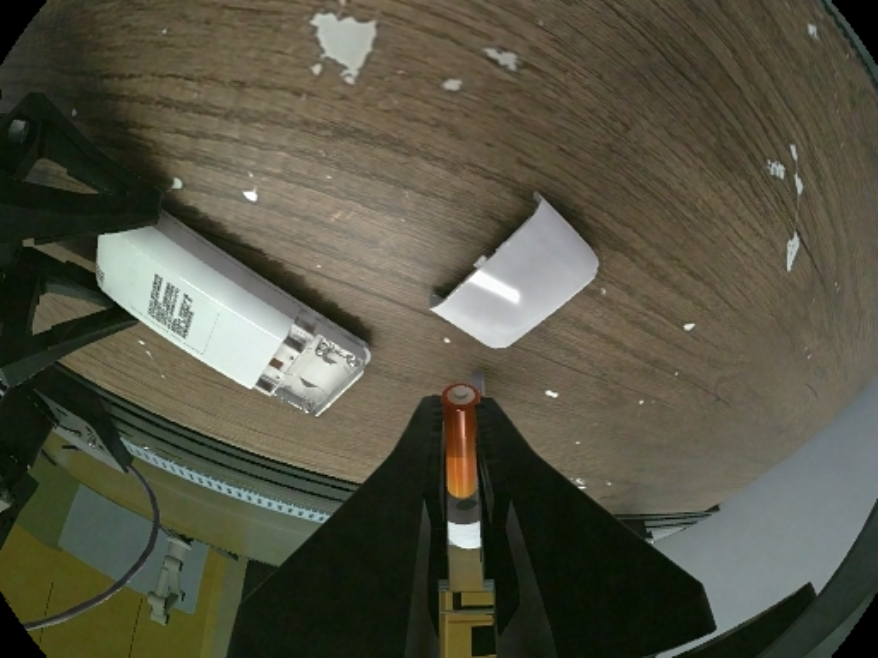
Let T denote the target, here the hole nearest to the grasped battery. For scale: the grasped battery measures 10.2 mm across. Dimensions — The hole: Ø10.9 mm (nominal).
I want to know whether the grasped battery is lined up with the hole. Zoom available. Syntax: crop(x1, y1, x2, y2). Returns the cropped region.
crop(360, 420, 540, 600)
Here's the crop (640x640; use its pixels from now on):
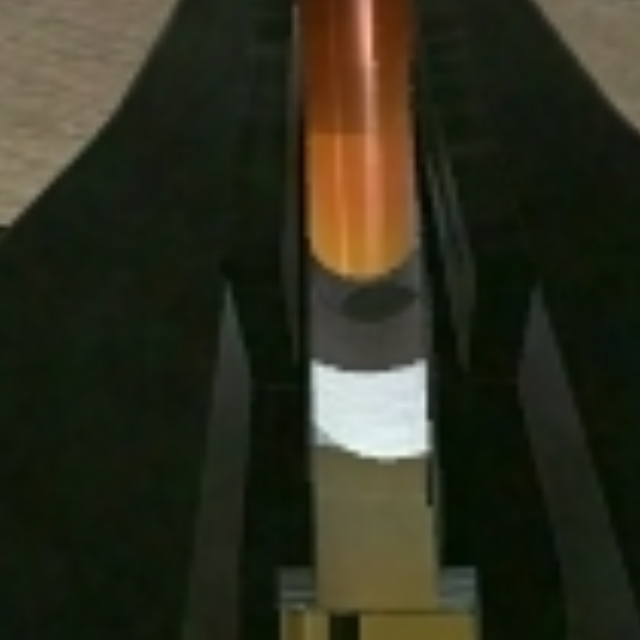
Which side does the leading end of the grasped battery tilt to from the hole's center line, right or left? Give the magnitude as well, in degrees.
left, 6°
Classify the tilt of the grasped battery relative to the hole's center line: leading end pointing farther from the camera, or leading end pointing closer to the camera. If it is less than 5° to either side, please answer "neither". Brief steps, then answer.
If it were straight, the grasped battery would be seen about 23° from end-on
It's seen about 33° from end-on
Its back end leans 33 - 23 = 10° farther from the camera, so its leading end points closer to the camera
Answer: closer
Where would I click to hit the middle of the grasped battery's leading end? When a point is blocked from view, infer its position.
(362,237)
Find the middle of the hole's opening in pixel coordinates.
(370,267)
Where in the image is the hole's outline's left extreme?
(315,278)
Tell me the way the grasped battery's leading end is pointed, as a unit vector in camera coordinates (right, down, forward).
[0.05, 0.86, 0.51]
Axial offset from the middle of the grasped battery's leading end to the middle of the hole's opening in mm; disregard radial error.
3.5 mm
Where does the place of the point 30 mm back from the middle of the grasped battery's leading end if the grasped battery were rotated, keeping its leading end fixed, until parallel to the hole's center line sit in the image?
(333,91)
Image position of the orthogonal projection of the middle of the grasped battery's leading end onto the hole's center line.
(367,255)
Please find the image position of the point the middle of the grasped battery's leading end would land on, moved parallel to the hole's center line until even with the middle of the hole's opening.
(365,250)
